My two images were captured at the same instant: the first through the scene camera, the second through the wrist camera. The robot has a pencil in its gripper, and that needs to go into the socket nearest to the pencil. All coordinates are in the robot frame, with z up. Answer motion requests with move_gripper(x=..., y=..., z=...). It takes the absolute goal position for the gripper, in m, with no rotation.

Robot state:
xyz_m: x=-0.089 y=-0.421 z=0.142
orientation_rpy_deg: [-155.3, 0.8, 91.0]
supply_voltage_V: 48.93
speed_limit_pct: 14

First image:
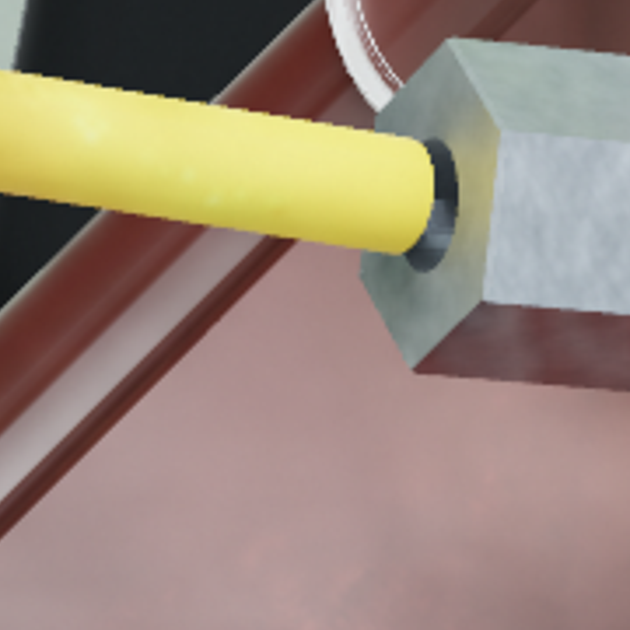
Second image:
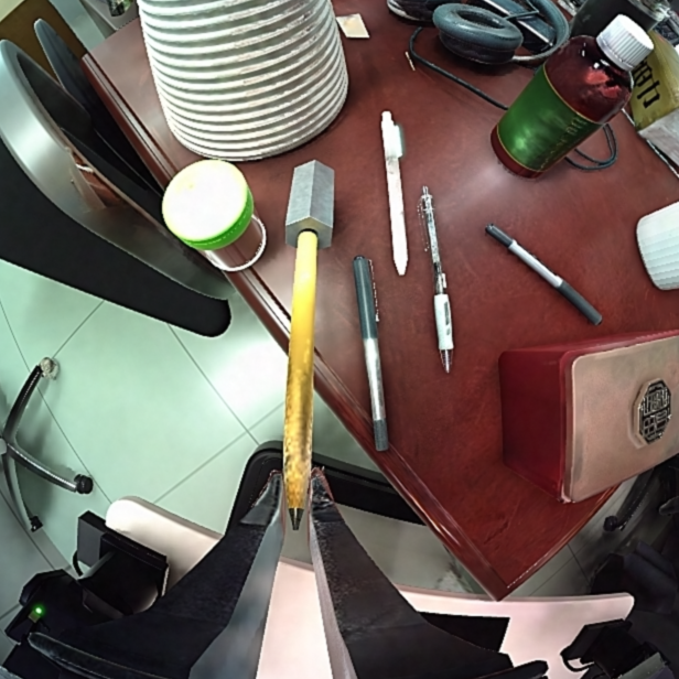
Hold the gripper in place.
move_gripper(x=-0.089, y=-0.421, z=0.142)
